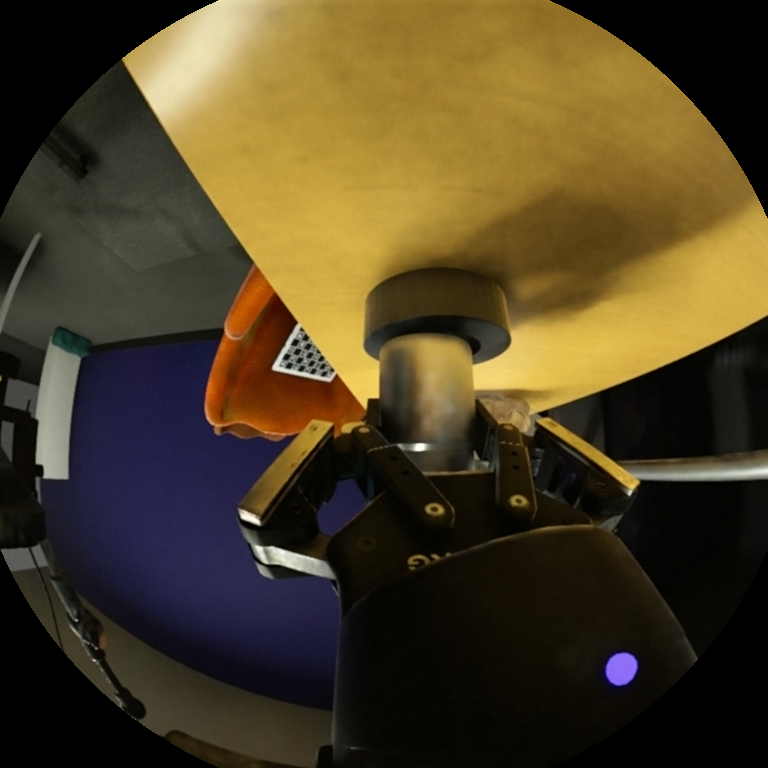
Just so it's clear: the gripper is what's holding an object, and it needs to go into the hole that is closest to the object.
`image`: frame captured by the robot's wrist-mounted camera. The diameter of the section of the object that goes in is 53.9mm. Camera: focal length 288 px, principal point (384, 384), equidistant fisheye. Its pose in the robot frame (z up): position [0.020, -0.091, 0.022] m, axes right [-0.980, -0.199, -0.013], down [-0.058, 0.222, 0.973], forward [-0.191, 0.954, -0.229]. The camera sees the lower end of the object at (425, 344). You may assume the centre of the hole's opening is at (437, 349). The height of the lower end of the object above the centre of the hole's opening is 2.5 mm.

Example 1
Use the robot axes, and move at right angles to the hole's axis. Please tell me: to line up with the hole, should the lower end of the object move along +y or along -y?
+y
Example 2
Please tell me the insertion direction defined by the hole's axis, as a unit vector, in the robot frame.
[0.00, 0.00, -1.00]
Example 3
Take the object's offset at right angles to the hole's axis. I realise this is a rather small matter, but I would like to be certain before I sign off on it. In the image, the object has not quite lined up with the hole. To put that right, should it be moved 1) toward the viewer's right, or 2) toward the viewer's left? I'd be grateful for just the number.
1
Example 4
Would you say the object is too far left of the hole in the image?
Yes
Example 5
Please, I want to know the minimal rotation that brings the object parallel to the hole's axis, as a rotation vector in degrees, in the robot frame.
[5, 2, 0]
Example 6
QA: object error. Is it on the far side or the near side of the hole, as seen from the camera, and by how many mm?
Near side, 16 mm
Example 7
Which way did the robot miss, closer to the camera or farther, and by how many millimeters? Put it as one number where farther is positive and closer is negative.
-16 mm
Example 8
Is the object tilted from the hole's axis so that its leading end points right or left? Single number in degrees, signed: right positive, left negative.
0
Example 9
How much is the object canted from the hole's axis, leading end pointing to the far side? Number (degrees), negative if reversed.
-5
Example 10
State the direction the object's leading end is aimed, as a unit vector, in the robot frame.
[0.03, -0.08, -1.00]
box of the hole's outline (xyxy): [393, 331, 481, 362]
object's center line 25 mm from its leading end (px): (426, 387)
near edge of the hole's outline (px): (437, 331)
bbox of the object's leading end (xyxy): [383, 331, 466, 354]
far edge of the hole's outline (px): (437, 362)
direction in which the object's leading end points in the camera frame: [0.00, -0.99, 0.14]
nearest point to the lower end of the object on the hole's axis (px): (437, 353)
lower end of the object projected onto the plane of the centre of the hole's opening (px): (425, 340)
